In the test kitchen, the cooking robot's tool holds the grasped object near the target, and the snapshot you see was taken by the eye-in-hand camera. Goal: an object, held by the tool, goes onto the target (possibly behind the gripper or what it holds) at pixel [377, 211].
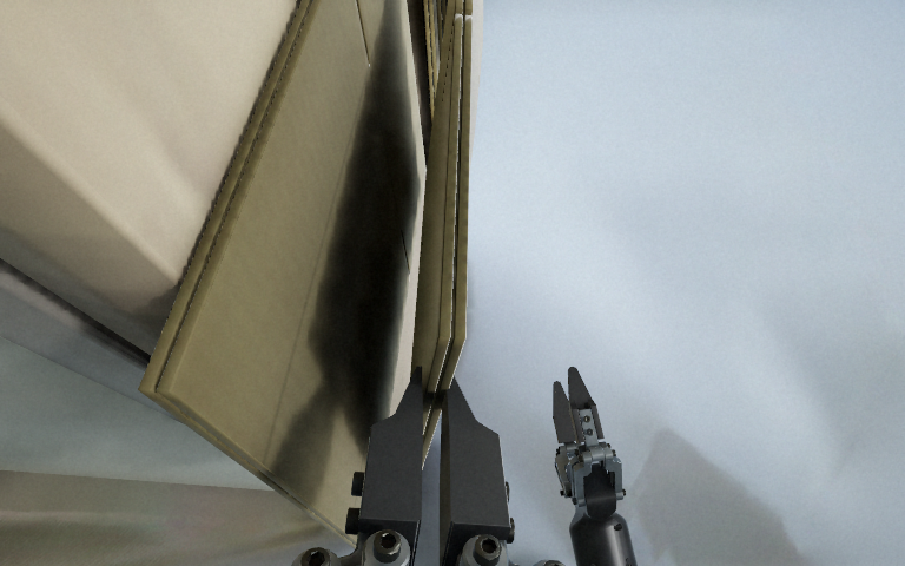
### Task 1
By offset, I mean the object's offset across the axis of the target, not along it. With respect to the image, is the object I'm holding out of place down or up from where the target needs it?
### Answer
down
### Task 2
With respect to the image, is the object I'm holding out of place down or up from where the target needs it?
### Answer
down
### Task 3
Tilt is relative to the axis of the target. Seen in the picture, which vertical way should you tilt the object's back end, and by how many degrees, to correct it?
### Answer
Up, 4°
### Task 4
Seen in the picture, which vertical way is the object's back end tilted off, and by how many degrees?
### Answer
Down, 4°
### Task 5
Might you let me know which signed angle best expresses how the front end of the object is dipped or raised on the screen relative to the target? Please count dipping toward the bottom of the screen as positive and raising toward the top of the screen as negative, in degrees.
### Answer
-4°
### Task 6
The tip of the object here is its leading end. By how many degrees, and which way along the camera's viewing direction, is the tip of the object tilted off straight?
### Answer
9° toward the camera
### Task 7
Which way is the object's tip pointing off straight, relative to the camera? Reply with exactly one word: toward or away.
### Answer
toward
